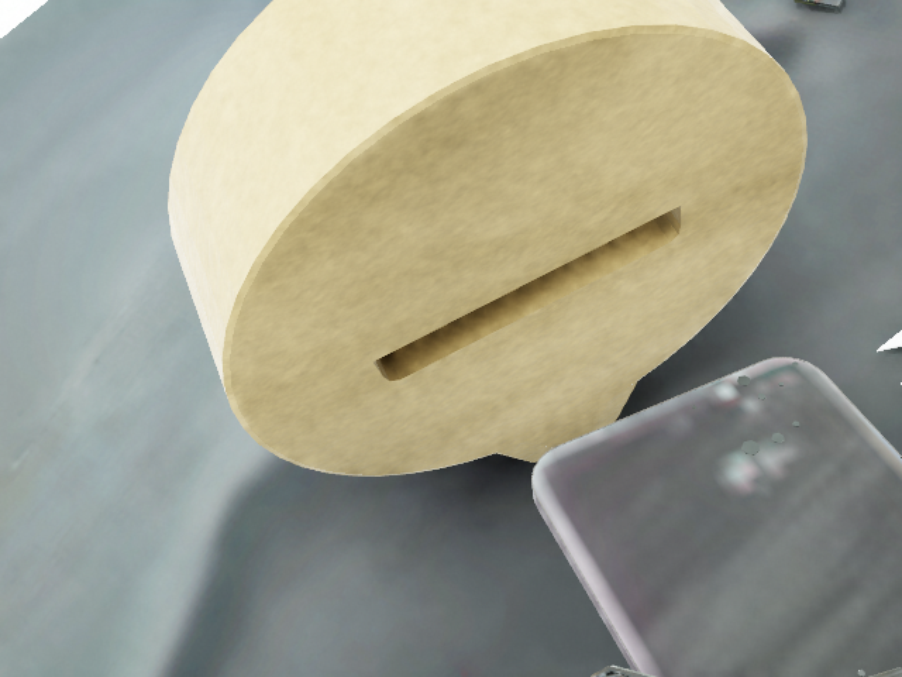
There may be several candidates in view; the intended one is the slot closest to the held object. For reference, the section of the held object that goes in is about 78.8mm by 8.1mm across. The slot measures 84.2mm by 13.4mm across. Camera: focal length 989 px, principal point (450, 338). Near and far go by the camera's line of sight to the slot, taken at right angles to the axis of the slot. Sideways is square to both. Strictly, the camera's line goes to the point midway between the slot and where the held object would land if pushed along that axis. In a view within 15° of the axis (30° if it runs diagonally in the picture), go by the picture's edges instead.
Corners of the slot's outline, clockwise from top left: (372, 361), (680, 205), (682, 236), (388, 385)
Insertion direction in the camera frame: [-0.39, -0.75, 0.53]
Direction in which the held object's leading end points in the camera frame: [-0.39, -0.66, 0.64]
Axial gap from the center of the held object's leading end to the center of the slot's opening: 35.2 mm
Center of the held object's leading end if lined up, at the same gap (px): (598, 409)
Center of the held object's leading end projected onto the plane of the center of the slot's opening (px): (594, 305)

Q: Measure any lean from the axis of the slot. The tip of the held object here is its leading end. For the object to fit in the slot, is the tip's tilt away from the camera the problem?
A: Yes

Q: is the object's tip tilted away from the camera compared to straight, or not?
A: yes

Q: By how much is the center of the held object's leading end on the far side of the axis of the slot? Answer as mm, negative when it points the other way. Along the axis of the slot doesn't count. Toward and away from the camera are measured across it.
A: +20.1

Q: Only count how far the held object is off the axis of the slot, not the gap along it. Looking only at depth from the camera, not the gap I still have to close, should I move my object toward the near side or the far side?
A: Toward the near side.

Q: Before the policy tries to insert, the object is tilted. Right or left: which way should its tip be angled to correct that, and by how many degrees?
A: Right, 4 degrees

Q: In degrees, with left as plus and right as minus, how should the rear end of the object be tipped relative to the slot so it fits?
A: +4°

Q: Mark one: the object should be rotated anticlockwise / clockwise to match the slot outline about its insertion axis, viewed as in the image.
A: anticlockwise

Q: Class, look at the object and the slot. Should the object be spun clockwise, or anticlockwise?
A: anticlockwise
